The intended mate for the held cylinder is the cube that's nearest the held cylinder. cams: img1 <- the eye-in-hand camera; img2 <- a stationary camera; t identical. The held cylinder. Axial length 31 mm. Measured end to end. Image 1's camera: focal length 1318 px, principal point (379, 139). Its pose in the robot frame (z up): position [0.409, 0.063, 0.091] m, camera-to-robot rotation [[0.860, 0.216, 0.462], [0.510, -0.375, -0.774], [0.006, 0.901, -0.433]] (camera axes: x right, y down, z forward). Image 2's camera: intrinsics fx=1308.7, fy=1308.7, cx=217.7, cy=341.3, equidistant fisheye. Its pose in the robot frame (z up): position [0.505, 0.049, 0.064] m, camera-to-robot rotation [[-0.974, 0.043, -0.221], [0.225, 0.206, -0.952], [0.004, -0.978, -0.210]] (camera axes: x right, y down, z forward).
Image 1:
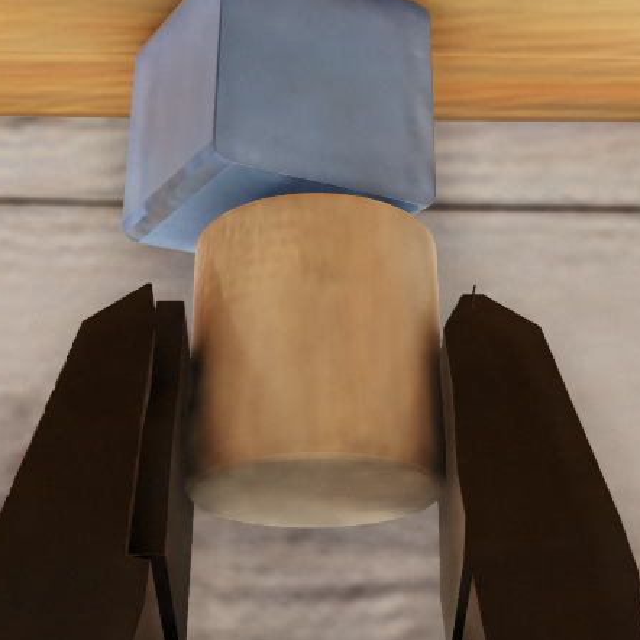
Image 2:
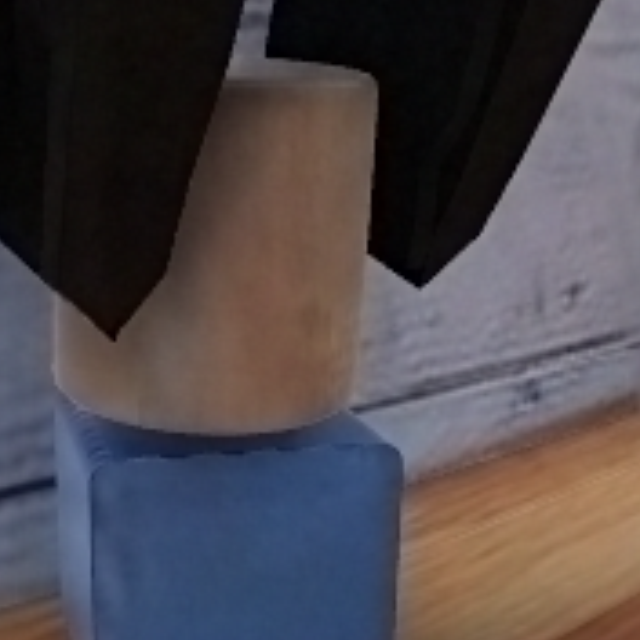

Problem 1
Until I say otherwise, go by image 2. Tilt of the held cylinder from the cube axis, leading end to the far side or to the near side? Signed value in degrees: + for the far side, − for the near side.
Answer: 4
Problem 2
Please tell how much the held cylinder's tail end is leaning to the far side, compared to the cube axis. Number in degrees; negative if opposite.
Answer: -4
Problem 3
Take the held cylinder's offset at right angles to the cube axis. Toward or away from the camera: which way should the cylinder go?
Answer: Away from the camera
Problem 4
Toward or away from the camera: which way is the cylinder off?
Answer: Toward the camera
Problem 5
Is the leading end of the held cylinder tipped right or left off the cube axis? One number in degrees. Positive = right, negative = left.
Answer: -2
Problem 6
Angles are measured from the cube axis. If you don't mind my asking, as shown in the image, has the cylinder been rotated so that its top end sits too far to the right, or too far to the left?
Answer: Its top end sits 2° too far to the right.
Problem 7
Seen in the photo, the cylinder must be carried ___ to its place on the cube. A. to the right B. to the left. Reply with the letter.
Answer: A
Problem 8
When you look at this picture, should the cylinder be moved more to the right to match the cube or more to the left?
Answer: right
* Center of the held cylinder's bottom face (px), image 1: (316, 244)
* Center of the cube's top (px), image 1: (274, 224)
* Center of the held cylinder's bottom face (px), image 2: (204, 386)
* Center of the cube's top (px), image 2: (215, 411)
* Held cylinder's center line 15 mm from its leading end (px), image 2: (211, 232)
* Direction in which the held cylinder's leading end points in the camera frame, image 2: [-0.05, 0.96, 0.28]
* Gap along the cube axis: 4.3 mm
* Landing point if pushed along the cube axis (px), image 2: (204, 429)
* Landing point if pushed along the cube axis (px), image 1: (316, 212)
